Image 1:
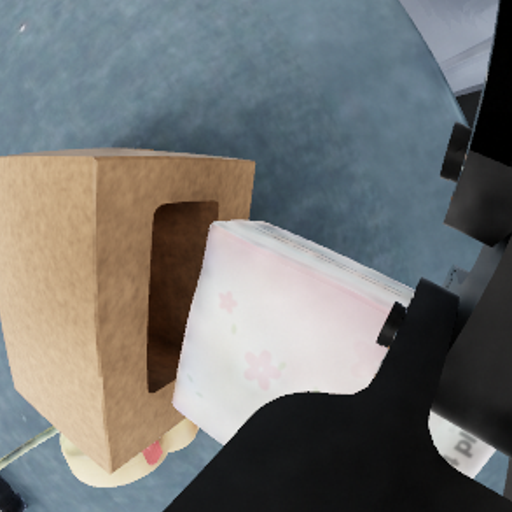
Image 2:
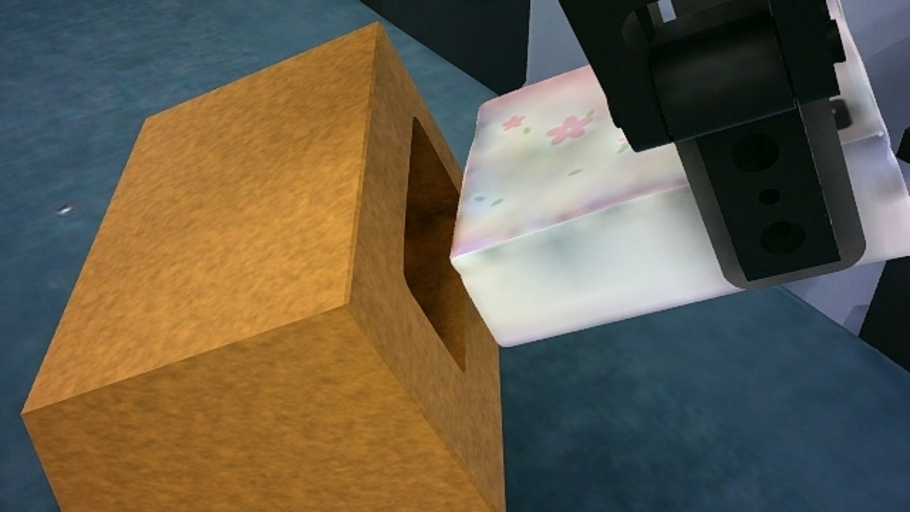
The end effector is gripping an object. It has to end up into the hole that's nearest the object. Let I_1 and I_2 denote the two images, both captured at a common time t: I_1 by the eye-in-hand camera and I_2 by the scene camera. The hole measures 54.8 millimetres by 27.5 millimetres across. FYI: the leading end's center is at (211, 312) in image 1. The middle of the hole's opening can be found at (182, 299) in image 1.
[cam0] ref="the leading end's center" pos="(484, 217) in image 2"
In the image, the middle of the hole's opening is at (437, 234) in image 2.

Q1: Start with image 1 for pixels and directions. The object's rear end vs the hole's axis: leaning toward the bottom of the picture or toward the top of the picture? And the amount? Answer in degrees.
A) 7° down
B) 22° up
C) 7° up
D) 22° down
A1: A

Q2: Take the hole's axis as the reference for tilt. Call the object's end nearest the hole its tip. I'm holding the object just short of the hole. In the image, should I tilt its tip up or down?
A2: Down

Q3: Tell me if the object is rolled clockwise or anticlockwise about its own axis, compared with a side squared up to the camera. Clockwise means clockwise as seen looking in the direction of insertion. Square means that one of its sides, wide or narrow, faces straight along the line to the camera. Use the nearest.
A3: Anticlockwise

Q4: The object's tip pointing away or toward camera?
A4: toward

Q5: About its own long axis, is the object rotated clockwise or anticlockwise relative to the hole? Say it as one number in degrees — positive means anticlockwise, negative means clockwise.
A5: -3

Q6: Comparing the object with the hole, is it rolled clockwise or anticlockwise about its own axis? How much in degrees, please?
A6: 3° clockwise
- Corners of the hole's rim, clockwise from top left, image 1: (151, 205), (220, 198), (203, 361), (146, 398)
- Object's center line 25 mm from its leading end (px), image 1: (292, 359)
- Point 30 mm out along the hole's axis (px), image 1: (277, 337)
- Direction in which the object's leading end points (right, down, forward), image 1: [-0.76, -0.46, 0.45]
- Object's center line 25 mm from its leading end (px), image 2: (603, 182)
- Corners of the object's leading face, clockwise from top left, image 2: (475, 100), (520, 185), (494, 351), (438, 259)
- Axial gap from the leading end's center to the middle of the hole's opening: 10.4 mm
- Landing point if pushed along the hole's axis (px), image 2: (436, 234)
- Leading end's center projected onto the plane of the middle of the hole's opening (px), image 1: (181, 300)

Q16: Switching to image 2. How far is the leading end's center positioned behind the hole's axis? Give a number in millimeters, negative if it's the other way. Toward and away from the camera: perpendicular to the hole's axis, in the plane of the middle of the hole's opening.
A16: -0.3
